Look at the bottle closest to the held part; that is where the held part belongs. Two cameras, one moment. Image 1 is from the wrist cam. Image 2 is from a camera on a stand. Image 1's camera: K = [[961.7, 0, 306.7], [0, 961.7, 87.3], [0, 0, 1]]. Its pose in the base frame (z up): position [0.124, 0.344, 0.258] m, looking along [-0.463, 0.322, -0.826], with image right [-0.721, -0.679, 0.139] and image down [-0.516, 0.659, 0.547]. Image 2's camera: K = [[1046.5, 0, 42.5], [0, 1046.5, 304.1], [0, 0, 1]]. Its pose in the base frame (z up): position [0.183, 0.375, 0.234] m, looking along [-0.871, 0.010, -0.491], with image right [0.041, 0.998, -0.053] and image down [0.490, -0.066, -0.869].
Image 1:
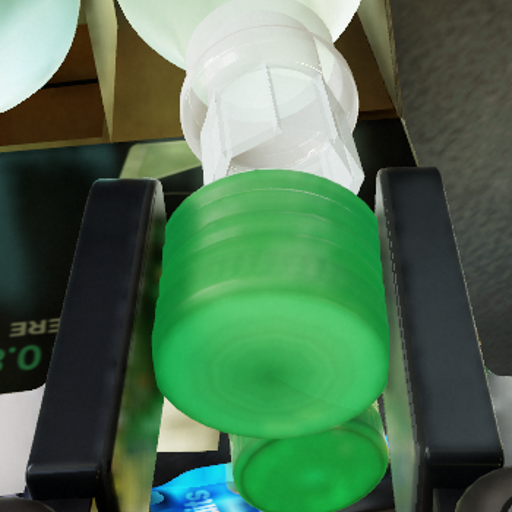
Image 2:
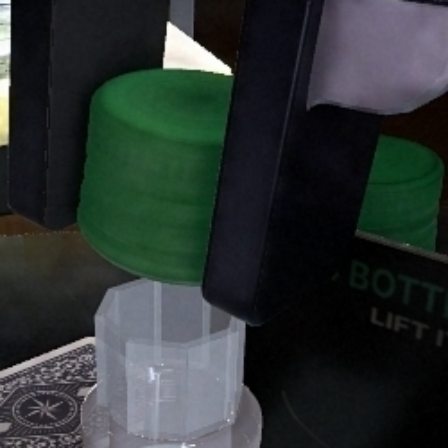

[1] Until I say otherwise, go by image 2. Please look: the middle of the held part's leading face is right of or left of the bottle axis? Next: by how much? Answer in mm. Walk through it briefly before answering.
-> Leading end at (178, 239), bottle at (171, 309)
Gap along the axis ≈ 11.9 mm
Pushed straight on, it lands at (177, 322)
Its miss has a component of 6.6 px right
Scale that way ≈ 7.71 px/mm
Offset = 6.6 / 7.71 = 0.9 mm
=> Right, 0.9 mm
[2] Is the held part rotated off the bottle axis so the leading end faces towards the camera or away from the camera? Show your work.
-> If it were straight, the held part would be seen about 64° from end-on
It's seen about 62° from end-on
Its back end leans 64 - 62 = 2° towards the camera, so its leading end points away from the camera
=> Away
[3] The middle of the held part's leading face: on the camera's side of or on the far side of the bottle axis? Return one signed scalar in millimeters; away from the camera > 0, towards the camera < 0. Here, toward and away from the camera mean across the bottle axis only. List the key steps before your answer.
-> Image 2: leading end at (178, 239), bottle at (171, 309)
Image 1: leading end at (273, 242), bottle at (284, 188)
Let g be the gap along the axis, d the offset away from image 2's camera, and s the offset to the right in image 2
s ≈ 0.9 mm
In image 2 it looks 8.7 mm out along the axis: 0.87 g + 0.5 d = 8.7
In image 1 it looks -2.4 mm across the axis (right is positive): 0.5 d - 0.86 s = -2.4
Solving: g = 11.9 mm, d = -3.3 mm
=> -3.3
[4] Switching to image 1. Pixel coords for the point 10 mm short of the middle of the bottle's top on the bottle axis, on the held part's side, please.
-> (294, 242)
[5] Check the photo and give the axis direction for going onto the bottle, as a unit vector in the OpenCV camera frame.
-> [-0.14, -0.55, 0.83]
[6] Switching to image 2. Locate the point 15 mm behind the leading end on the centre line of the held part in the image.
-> (195, 126)
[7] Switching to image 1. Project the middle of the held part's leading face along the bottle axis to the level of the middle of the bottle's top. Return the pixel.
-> (263, 177)
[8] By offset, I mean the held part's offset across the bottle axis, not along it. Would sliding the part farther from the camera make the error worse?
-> No
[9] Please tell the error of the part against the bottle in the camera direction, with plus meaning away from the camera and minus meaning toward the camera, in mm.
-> -2.4 mm
